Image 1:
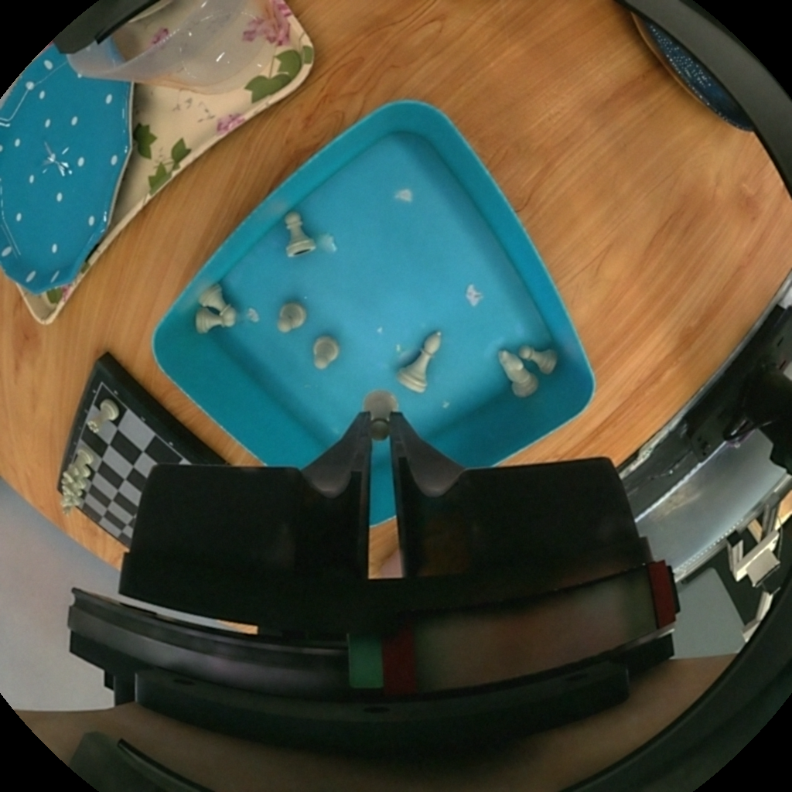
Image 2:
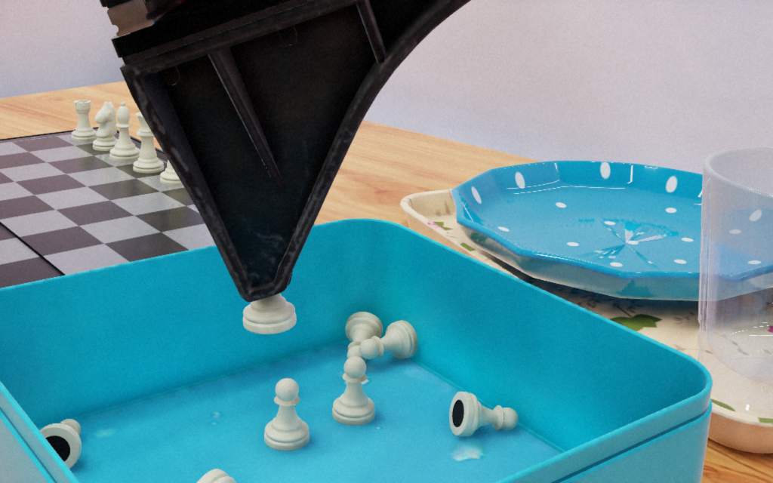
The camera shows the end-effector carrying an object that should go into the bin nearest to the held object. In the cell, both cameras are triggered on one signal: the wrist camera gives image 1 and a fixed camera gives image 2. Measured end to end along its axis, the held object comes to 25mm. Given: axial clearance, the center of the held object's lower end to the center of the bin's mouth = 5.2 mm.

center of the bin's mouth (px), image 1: (376, 371)
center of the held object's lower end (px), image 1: (380, 403)
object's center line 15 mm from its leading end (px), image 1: (379, 423)
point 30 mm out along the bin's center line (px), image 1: (373, 406)
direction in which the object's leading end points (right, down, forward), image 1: [-0.01, -0.57, 0.82]
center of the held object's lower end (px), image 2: (269, 323)
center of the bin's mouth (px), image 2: (316, 338)
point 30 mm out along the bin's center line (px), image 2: (318, 247)
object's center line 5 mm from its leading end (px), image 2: (268, 308)
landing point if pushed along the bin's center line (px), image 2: (269, 339)
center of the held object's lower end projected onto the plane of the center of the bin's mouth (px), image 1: (380, 397)
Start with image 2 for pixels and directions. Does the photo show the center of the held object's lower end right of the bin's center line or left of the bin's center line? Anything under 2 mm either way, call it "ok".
left
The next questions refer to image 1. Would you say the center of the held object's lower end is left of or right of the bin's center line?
right
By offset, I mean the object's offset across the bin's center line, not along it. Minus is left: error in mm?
3 mm
